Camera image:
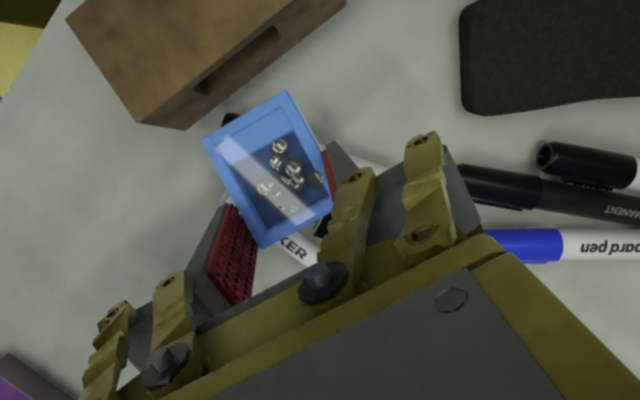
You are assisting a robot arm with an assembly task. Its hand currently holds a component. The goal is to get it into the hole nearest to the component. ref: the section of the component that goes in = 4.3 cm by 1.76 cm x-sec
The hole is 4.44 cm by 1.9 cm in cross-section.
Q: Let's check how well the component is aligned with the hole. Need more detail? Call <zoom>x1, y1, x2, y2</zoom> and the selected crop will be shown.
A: <zoom>50, 0, 410, 360</zoom>
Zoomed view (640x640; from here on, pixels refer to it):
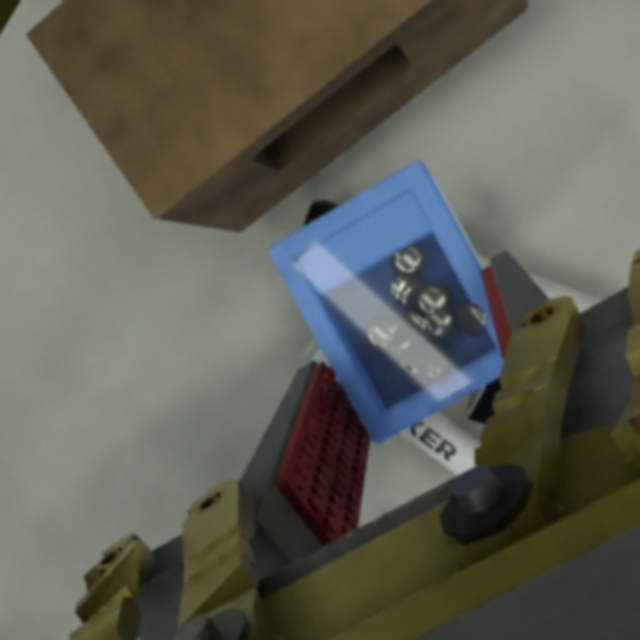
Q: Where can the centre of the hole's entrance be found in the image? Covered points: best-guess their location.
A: [334, 111]
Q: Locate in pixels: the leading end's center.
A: [350, 208]
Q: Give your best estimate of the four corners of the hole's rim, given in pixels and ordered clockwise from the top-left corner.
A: [249, 159], [396, 42], [414, 65], [280, 171]
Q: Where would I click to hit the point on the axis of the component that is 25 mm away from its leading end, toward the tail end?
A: [399, 297]
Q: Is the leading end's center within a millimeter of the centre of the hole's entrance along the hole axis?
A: no
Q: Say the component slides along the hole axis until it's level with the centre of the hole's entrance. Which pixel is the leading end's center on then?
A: [298, 134]
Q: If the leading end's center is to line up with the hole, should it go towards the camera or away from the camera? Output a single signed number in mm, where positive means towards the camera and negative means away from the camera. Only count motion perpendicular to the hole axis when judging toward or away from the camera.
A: -0.8
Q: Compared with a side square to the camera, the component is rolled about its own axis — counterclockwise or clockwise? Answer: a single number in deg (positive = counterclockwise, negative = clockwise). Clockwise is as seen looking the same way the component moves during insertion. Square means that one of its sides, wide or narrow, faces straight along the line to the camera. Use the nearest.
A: +9
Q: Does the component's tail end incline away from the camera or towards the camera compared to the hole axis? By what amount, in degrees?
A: towards, 1 degree
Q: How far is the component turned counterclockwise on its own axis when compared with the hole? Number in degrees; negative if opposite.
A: -3
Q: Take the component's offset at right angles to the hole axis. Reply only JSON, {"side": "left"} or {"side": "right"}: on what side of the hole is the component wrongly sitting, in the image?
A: {"side": "left"}
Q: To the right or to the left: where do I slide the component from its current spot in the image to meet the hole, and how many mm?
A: To the right, 10.4 mm
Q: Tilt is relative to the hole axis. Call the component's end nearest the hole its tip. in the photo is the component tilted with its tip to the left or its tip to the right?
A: right
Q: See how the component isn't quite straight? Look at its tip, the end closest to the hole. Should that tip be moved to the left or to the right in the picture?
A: Left
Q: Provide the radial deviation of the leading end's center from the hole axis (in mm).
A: 10.5 mm
